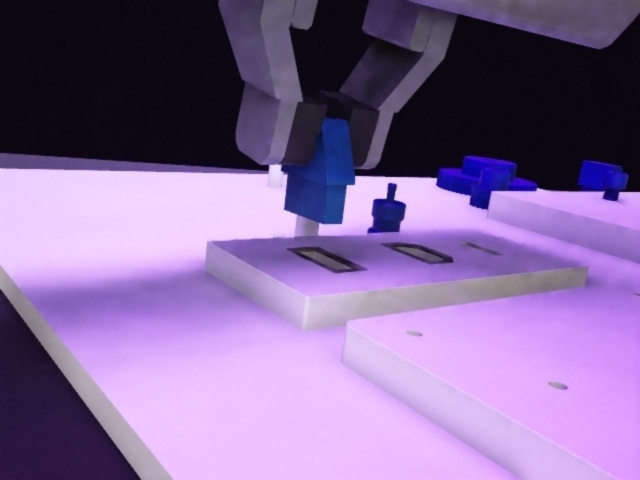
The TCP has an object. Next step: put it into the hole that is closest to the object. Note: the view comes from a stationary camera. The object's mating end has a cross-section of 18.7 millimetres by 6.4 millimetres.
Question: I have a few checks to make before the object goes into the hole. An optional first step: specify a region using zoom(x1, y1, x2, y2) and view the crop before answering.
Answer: zoom(230, 120, 450, 340)
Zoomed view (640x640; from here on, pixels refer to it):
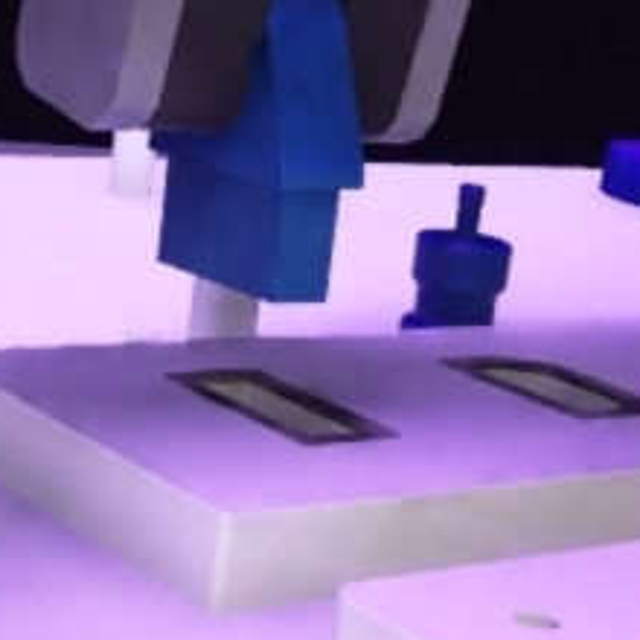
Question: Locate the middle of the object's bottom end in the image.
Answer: (239, 280)
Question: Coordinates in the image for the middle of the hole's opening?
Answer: (277, 404)
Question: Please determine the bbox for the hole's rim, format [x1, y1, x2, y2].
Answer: [188, 374, 372, 436]
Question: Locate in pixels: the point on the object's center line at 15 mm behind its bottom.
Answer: (257, 122)
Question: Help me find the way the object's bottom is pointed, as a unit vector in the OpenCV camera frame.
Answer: [-0.11, 0.97, 0.22]
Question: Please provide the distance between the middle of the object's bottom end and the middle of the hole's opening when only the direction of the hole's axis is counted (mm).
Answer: 11.6
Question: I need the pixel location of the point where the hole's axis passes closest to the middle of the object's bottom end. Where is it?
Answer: (293, 286)
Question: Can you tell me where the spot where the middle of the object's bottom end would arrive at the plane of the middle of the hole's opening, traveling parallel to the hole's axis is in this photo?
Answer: (224, 399)
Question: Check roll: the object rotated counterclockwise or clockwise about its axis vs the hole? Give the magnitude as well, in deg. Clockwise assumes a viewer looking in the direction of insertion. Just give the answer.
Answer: 0°
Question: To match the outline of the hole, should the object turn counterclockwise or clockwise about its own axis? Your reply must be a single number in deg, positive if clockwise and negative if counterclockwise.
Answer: 0
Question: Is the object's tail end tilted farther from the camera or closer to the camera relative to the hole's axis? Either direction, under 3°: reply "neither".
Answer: neither
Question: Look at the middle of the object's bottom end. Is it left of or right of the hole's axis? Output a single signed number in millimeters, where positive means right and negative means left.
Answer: -5.1
